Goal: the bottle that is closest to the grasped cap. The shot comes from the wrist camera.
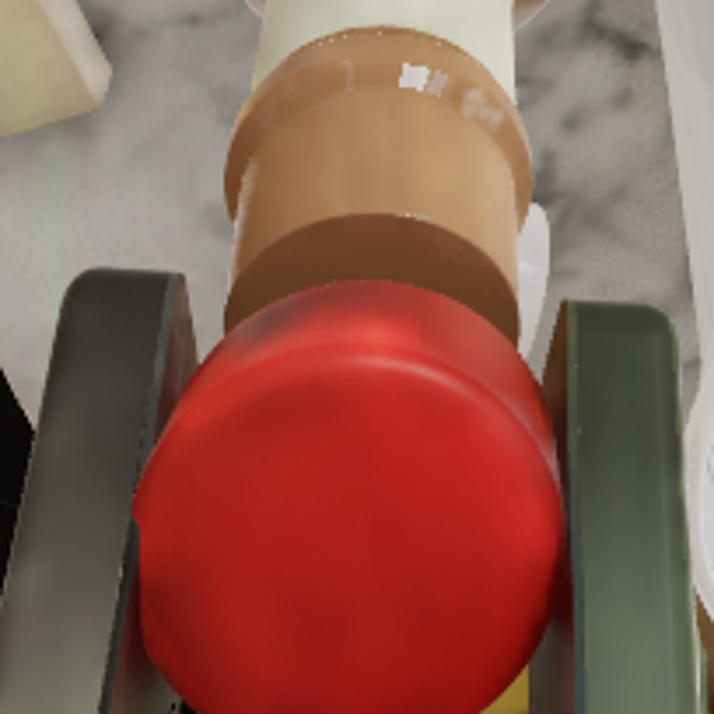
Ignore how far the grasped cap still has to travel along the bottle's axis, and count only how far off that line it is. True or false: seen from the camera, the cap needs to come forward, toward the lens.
False
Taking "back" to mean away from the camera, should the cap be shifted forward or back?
back
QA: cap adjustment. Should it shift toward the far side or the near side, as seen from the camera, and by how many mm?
Far side, 5.7 mm
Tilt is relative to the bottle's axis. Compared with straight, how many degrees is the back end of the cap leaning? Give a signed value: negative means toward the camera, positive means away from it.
-20°
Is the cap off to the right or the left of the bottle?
It's off to the left.
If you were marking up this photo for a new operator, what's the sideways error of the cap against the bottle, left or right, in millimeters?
Left, 0.6 mm
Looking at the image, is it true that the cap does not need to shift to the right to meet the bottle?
No
